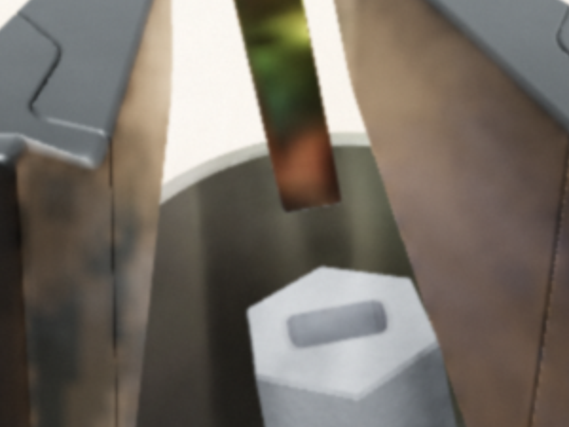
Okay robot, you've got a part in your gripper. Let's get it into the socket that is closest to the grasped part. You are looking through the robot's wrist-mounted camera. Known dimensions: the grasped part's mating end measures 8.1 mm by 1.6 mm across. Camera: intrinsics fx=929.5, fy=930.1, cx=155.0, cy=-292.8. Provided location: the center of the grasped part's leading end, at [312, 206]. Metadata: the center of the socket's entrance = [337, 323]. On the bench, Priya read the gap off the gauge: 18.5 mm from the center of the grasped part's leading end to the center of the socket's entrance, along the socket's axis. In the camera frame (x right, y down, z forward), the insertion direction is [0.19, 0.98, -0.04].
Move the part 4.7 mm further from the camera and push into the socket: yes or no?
No. Tilt the part's tail end 23° further from the camera, pivoting on its leading end. Turn it 3° anticlockwise, as seen from its tail end. Then make that move, and push it straight in.

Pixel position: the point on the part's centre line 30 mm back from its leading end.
[273, 29]

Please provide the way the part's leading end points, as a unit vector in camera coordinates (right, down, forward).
[0.22, 0.91, 0.36]

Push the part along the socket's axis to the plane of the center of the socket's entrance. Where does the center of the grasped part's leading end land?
[340, 346]
